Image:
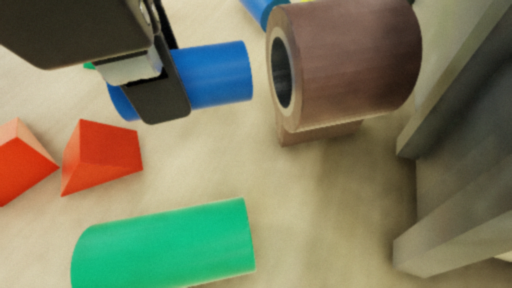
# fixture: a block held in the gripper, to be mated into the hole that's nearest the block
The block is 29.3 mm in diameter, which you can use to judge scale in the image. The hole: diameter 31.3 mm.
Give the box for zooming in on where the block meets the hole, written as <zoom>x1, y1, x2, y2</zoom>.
<zoom>80, 0, 350, 270</zoom>
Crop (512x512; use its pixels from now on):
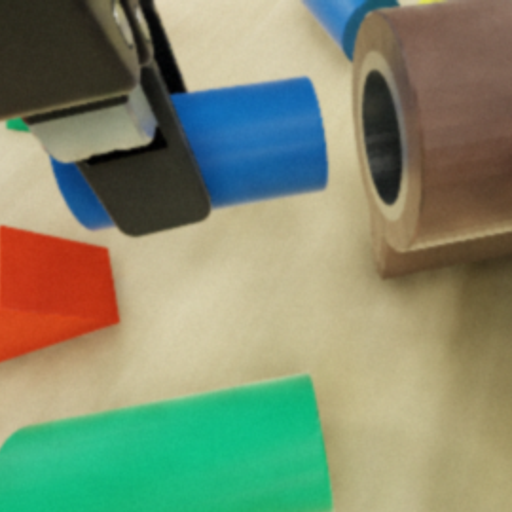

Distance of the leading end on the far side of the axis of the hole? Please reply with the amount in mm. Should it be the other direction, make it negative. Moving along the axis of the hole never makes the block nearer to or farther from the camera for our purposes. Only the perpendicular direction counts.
15

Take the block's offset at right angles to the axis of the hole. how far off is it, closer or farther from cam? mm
farther, 15 mm

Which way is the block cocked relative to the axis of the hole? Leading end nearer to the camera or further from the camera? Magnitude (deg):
0.1° further

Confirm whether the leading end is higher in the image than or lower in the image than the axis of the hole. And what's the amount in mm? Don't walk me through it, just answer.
4 mm higher
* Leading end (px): (316, 135)
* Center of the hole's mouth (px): (379, 140)
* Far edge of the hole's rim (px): (364, 142)
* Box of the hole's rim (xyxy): [362, 69, 402, 205]
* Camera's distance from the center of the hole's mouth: 11.4 cm
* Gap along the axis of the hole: 13 mm
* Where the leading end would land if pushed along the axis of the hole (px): (363, 128)
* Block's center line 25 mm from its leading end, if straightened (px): (221, 150)
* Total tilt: 0.2°
